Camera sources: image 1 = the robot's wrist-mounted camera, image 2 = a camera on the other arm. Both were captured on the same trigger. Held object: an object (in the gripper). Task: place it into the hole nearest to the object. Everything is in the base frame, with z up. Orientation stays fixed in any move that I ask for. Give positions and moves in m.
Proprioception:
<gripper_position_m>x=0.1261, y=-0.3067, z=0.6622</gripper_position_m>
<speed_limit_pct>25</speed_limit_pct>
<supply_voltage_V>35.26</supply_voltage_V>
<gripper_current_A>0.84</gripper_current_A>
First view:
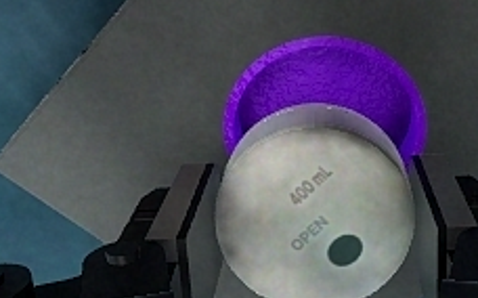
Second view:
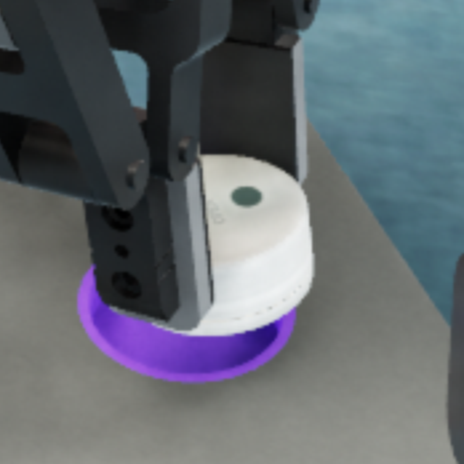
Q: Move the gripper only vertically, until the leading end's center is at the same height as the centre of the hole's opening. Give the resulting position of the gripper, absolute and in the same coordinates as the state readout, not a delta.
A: x=0.1261, y=-0.3067, z=0.6485
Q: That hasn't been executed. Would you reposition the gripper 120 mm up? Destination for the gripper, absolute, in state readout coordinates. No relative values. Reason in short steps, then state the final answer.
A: Now at x=0.1261, y=-0.3067, z=0.6622
Move by x=0.0000, y=0.0000, z=0.1200
x: 0.1261 + 0.0000 = 0.1261
y: -0.3067 + 0.0000 = -0.3067
z: 0.6622 + 0.1200 = 0.7822
Answer: x=0.1261, y=-0.3067, z=0.7822
